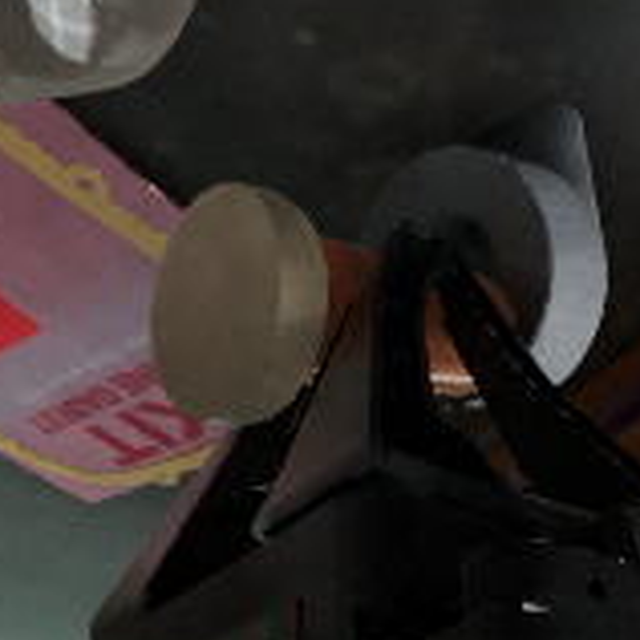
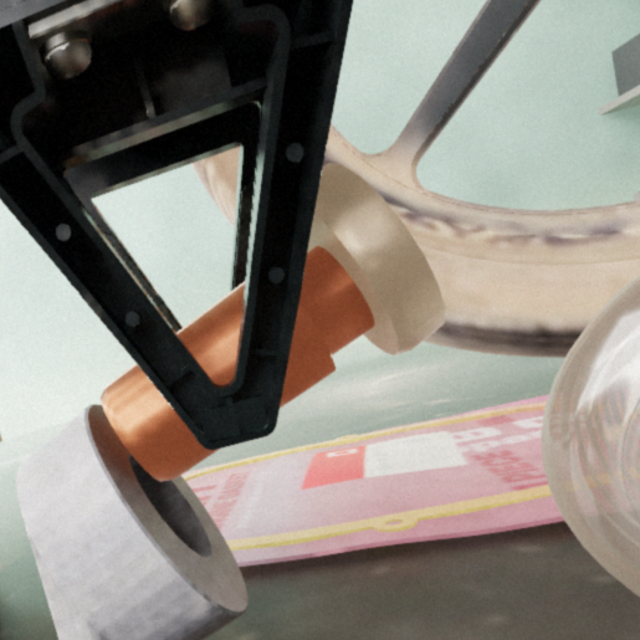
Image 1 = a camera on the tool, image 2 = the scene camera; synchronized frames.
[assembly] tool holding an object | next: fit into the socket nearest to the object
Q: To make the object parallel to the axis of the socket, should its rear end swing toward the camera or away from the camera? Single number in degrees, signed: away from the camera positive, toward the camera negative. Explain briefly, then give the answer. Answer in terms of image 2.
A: Leading end at (133, 437)
50 mm back along its center line: (330, 296)
If it were straight, that would be at (323, 286)
The difference has a component of 0.7 px away from the camera
At about 0.88 px/mm, that's 0.7 / 0.88 = 0.8 mm
Its rear end leans asin(0.8 / 50) = 1° that way, so its leading end points toward the camera
So: -1
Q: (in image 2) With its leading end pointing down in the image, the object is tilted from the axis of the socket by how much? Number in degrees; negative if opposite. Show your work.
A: Leading end at (133, 437)
50 mm back along its center line: (330, 296)
If it were straight, that would be at (323, 286)
The difference has a component of 11.9 px down in the image
At about 4.94 px/mm, that's 11.9 / 4.94 = 2.4 mm
Its rear end leans asin(2.4 / 50) = 3° that way, so its leading end points up in the image
So: -3
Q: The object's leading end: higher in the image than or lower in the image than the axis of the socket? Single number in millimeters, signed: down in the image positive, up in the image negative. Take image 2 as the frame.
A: -17.0
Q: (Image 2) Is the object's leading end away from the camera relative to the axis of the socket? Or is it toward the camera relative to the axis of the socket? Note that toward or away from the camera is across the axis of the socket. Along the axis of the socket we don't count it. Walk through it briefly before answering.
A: Image 2: leading end at (133, 437), socket at (170, 502)
Image 1: leading end at (469, 333), socket at (440, 273)
Let g be the gap along the axis, d the offset away from image 2's camera, and s the offset downward in image 2
s ≈ -17.0 mm
In image 2 it looks 1.9 mm out along the axis: 0.97 g + 0.23 d + 0.01 s = 1.9
In image 1 it looks 11.5 mm across the axis (down is positive): 0.51 d - 0.86 s = 11.5
Solving: g = 3.6 mm, d = -6.1 mm
So: Toward
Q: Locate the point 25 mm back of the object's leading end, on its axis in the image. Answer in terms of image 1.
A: (379, 320)
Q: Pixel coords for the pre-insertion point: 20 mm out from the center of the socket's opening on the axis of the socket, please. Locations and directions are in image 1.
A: (374, 262)
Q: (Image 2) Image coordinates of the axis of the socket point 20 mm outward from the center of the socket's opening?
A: (240, 450)
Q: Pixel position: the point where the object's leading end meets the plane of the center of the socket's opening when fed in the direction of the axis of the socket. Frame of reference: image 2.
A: (121, 447)
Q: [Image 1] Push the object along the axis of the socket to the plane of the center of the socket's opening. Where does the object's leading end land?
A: (480, 334)
